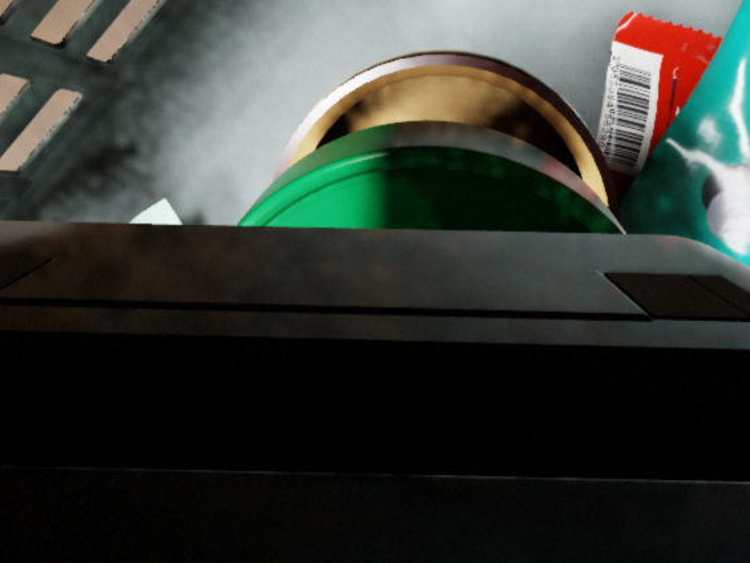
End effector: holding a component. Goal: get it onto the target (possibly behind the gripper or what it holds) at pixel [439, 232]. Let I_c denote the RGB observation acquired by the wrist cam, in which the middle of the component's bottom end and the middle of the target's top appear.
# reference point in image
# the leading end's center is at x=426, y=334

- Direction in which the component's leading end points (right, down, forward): [0.09, -0.21, 0.97]
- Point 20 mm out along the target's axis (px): x=438, y=246

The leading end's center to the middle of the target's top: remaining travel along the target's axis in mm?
Can't tell exactly when looking along the axis: about 3 to 18 mm. A look from the side would settle it.
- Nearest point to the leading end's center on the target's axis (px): x=439, y=238
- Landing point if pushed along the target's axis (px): x=427, y=322

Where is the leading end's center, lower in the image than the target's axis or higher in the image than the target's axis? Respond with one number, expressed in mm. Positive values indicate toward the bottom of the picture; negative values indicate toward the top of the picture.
+15

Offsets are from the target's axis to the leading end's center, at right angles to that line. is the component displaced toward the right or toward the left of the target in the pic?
toward the left

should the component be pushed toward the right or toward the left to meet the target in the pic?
toward the right

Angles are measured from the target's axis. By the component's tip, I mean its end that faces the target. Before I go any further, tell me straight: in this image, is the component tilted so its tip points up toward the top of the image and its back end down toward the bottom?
Yes

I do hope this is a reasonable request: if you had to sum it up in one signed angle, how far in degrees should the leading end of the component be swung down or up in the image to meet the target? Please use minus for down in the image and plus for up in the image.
-10°
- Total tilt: 10 deg
